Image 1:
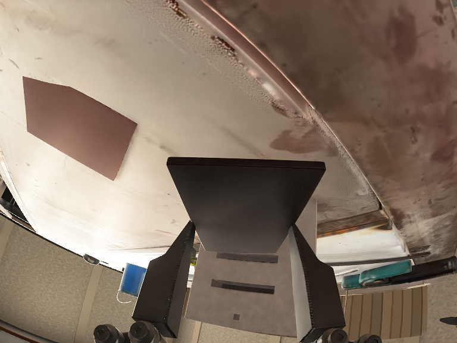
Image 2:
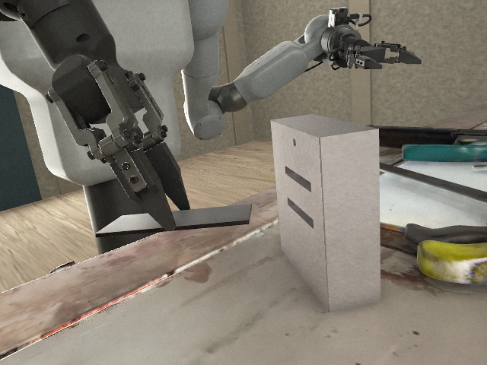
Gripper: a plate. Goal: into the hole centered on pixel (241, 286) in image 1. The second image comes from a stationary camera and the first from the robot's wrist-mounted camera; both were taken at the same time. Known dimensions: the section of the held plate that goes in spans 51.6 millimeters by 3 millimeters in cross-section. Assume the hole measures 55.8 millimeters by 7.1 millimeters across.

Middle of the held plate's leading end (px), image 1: (240, 250)
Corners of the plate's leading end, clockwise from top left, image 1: (205, 247), (275, 249), (275, 253), (205, 251)
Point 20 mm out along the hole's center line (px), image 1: (235, 283)
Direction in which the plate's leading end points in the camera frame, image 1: [0.03, 0.55, 0.83]
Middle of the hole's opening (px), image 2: (297, 177)
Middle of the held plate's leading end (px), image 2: (250, 213)
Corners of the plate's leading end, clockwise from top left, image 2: (251, 203), (252, 207), (249, 224), (248, 220)
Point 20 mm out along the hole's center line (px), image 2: (271, 182)
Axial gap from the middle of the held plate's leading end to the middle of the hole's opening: 36.8 mm
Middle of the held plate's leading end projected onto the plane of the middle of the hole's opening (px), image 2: (296, 204)
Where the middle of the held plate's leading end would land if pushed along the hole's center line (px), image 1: (250, 262)
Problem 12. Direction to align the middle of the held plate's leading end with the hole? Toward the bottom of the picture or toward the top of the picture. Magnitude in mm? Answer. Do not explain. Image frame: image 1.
21.6 mm down
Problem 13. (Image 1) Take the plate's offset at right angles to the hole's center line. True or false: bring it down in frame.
True
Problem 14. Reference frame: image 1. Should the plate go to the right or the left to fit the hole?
It should go to the left.
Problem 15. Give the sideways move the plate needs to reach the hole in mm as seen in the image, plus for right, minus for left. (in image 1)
-8.6 mm
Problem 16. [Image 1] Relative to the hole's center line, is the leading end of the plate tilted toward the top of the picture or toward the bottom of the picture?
Up
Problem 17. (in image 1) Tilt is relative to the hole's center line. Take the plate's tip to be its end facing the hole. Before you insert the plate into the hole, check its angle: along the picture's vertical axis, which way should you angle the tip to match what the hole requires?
Down
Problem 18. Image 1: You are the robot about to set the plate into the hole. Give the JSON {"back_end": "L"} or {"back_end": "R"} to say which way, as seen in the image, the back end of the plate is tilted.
{"back_end": "R"}
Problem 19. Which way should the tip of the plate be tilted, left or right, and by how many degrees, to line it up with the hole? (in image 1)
Right, 15 degrees
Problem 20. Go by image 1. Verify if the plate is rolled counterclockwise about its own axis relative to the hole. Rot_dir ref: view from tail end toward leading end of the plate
Yes
